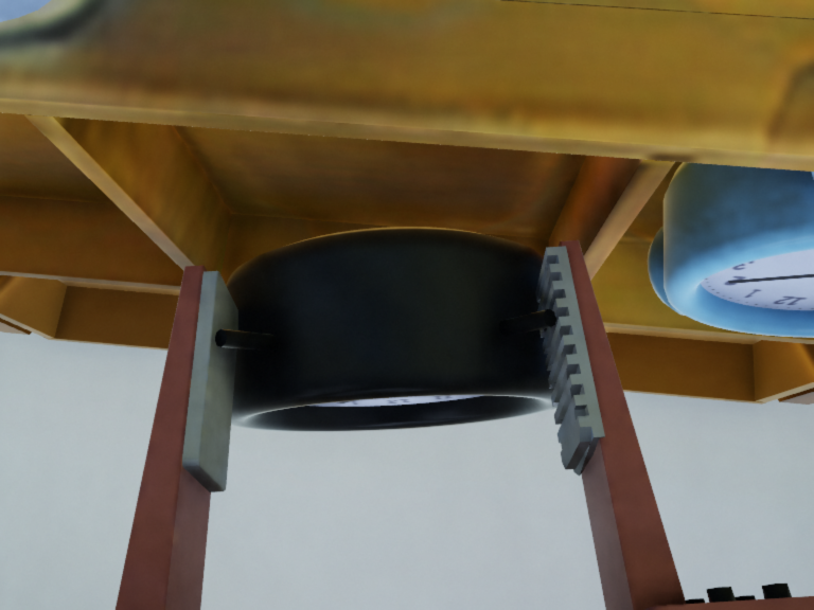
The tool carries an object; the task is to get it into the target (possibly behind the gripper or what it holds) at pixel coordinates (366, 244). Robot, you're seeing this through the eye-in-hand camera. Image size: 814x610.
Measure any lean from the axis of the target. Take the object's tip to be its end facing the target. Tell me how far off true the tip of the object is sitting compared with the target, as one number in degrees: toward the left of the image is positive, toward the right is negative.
9°
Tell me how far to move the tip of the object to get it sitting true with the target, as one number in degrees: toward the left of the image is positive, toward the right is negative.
-9°
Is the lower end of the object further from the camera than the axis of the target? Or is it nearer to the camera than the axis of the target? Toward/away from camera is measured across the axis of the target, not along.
Nearer
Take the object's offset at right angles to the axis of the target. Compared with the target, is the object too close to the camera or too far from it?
Too close
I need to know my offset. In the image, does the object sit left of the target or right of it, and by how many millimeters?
Right of it, 7.4 mm
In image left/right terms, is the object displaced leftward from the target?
No
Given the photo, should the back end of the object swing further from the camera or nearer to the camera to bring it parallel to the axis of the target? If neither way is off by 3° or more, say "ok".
ok
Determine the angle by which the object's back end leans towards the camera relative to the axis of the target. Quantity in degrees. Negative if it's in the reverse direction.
-1
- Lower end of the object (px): [389, 275]
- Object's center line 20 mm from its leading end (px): [393, 348]
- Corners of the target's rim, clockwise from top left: [50, 115], [645, 158], [546, 317], [217, 289]
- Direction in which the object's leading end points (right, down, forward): [-0.06, -0.97, 0.25]
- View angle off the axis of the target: 69°
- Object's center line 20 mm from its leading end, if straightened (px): [381, 348]
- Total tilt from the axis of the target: 9°
